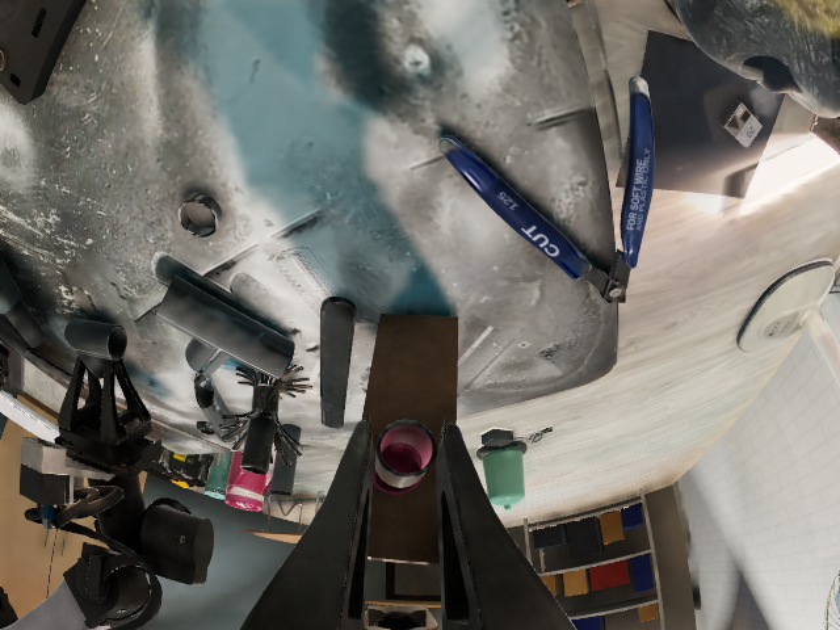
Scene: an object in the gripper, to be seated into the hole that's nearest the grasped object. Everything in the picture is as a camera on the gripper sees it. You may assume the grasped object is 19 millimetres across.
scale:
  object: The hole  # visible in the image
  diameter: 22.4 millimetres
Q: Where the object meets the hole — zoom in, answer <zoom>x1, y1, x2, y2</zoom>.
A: <zoom>330, 410, 480, 560</zoom>
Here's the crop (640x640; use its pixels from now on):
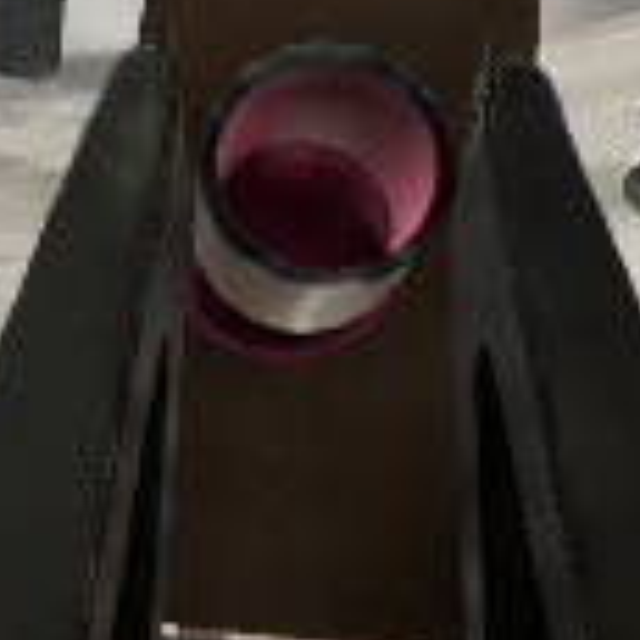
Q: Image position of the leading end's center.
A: (300, 228)
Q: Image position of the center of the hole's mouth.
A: (283, 247)
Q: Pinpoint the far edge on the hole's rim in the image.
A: (259, 153)
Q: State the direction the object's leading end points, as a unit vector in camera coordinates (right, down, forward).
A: [-0.13, 0.57, 0.81]
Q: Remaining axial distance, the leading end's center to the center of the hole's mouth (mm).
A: 26 mm
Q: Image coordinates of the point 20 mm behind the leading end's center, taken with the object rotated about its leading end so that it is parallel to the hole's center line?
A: (282, 151)
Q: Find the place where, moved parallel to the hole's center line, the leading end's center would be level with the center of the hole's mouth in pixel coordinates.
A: (317, 301)
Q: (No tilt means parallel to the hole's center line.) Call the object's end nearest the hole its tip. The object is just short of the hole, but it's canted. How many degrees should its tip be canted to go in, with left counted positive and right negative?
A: -7.2°
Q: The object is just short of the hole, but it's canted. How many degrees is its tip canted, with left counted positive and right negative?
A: +7.2°
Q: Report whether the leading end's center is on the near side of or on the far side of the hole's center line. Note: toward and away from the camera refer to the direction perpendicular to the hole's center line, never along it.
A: near side
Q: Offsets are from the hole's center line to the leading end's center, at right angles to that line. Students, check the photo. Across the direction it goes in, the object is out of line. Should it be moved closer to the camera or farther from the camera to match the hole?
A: Farther
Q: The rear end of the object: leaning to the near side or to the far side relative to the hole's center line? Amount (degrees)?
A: near side, 7.7 degrees
